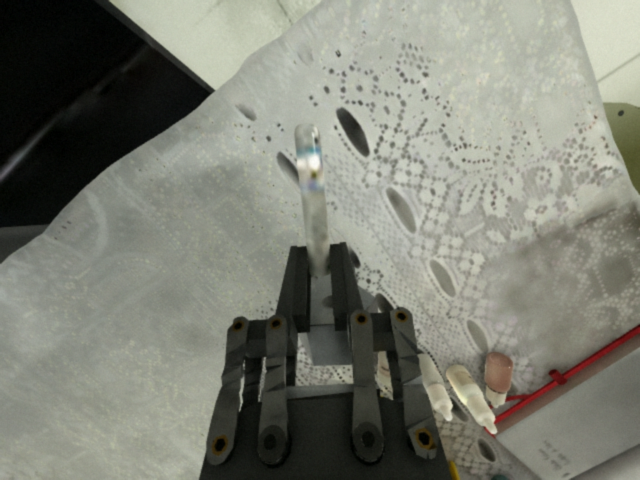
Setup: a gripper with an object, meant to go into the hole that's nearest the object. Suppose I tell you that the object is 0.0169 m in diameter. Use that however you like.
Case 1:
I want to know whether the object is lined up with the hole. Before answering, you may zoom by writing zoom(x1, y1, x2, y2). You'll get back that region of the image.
zoom(250, 180, 420, 350)
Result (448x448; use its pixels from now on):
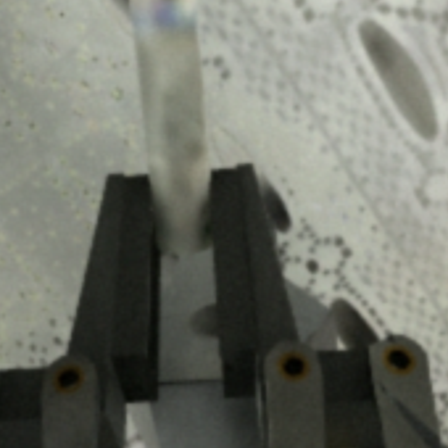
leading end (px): x=186, y=240
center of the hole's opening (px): x=218, y=318
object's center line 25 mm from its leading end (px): x=178, y=156
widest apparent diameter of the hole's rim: 62 px
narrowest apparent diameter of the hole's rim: 32 px
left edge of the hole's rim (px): x=188, y=324
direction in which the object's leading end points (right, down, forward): [0.09, 0.94, 0.33]
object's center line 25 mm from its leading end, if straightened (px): x=171, y=155
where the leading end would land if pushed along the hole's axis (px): x=200, y=317
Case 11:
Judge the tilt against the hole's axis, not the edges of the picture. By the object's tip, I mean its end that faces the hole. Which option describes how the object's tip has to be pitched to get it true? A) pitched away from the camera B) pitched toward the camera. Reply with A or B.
B
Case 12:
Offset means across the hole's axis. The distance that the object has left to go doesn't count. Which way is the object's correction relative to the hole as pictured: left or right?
Right
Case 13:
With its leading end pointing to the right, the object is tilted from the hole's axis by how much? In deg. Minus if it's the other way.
-4.1
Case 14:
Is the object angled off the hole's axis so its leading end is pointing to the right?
no
